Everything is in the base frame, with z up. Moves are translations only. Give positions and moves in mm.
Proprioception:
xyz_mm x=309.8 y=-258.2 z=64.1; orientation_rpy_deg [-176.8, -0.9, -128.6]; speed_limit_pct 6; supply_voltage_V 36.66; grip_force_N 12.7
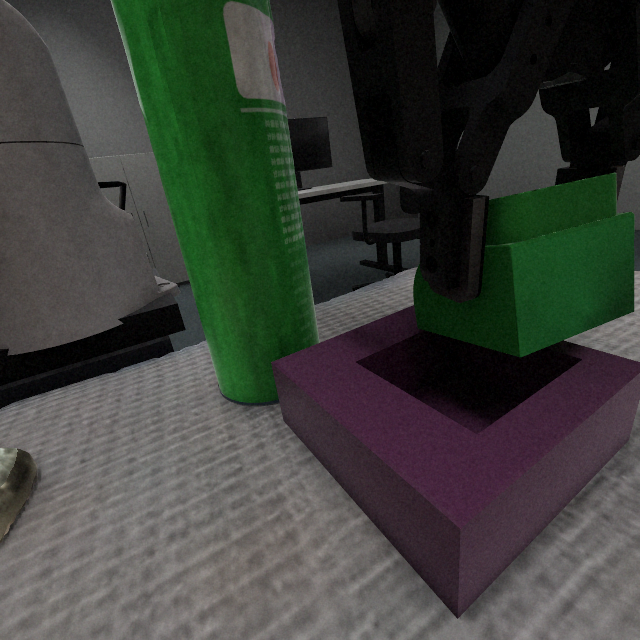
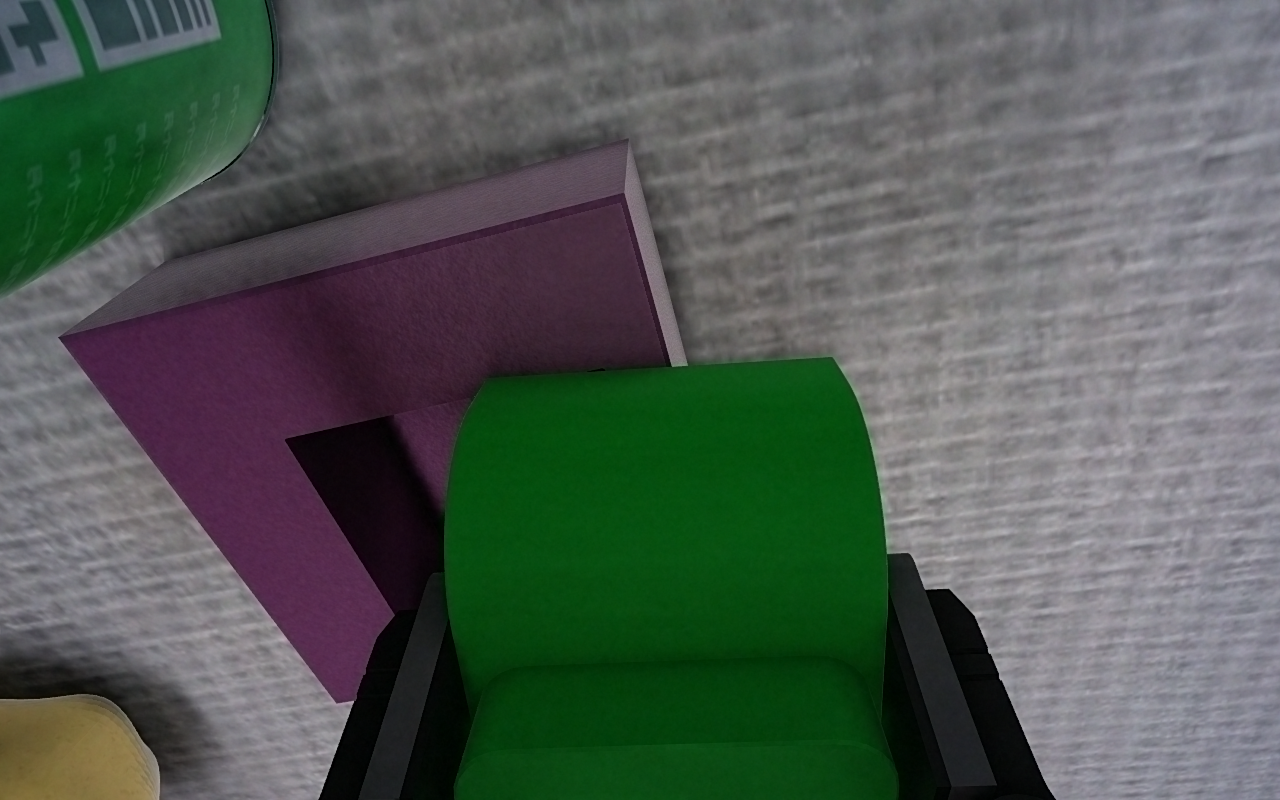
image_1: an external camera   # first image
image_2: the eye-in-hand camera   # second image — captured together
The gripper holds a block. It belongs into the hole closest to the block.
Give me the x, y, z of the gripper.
x=309.8 y=-258.2 z=64.1
